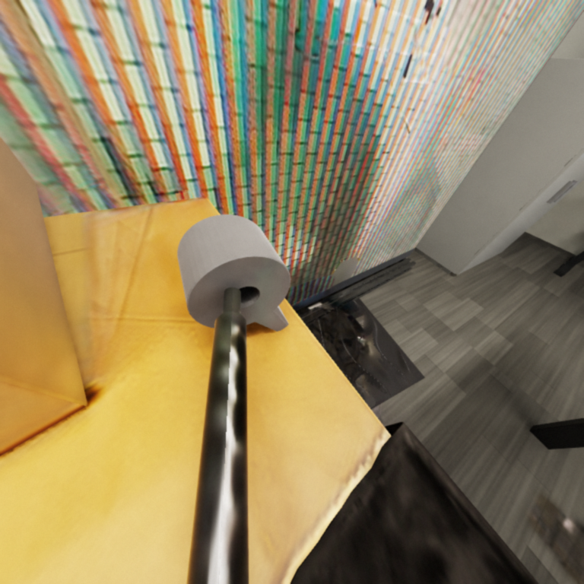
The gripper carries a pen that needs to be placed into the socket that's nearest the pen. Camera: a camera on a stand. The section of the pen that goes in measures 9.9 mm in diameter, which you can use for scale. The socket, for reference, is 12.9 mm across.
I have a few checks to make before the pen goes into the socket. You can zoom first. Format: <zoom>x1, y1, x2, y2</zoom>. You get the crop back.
<zoom>150, 210, 310, 370</zoom>
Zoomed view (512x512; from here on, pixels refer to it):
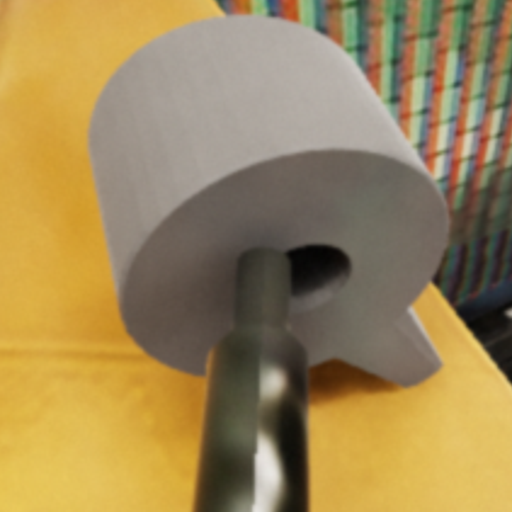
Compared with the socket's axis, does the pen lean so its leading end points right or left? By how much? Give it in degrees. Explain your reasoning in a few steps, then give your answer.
Leading end at (264, 263)
20 mm back along its center line: (256, 421)
If it were straight, that would be at (319, 406)
The difference has a component of 64.5 px left
At about 10.75 px/mm, that's 64.5 / 10.75 = 6.0 mm
Its rear end leans asin(6.0 / 20) = 17° that way, so its leading end points right
Answer: 17° right
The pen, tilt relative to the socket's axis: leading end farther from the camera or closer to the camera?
Farther
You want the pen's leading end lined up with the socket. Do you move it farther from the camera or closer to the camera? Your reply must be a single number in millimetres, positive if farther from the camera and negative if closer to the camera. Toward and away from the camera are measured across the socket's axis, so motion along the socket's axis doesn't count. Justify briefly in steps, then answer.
Leading end at (264, 263), socket at (303, 280)
Gap along the axis ≈ 1.6 mm
Pushed straight in, it lands at (260, 254)
Its miss has a component of 39.8 px closer to the camera
Scale that way ≈ 5.21 px/mm
Offset = 39.8 / 5.21 = 7.6 mm
Answer: +7.6
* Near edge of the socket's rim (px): (291, 249)
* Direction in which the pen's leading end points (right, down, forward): [-0.15, -0.76, 0.63]
